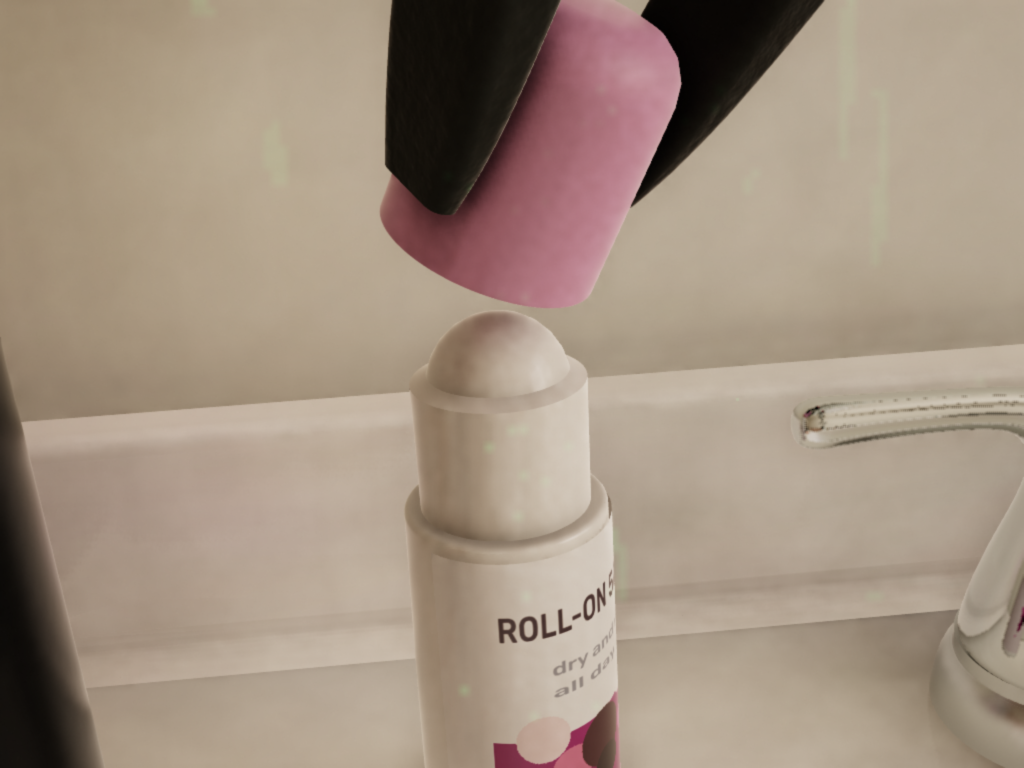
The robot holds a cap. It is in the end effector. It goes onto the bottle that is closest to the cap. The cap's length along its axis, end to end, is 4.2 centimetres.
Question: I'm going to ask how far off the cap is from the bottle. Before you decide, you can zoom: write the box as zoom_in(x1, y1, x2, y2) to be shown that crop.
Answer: zoom_in(250, 10, 640, 400)
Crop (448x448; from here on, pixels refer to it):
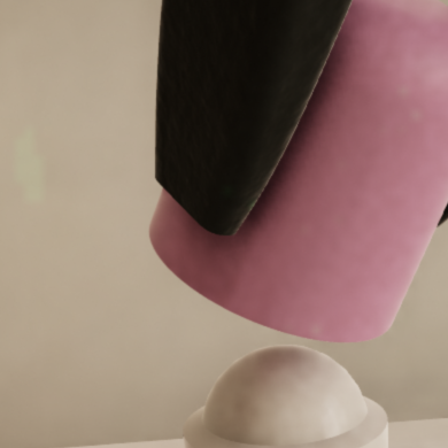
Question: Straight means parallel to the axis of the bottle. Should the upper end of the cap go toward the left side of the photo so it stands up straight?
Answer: Yes
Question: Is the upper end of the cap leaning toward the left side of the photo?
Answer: No
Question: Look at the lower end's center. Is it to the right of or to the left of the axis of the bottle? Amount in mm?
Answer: Left, 0.4 mm
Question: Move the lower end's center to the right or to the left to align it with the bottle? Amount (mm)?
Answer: Right, 0.4 mm
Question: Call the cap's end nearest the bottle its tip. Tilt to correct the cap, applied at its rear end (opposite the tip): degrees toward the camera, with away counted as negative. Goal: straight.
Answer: -10°
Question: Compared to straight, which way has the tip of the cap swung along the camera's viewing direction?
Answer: Away from the camera
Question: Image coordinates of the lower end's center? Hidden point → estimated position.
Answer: [272, 271]
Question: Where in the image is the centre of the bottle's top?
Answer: [280, 349]
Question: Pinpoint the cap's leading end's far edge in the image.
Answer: [277, 224]
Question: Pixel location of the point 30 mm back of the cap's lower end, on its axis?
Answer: [353, 72]
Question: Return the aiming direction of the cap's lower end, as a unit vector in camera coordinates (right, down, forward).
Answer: [-0.36, 0.80, 0.48]
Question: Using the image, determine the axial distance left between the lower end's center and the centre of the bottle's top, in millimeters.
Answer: 11.7 mm
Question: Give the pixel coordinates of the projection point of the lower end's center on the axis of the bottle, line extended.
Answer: [275, 271]
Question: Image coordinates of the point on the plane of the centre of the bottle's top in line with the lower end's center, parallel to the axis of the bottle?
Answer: [277, 350]
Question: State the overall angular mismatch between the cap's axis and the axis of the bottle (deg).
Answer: 26°
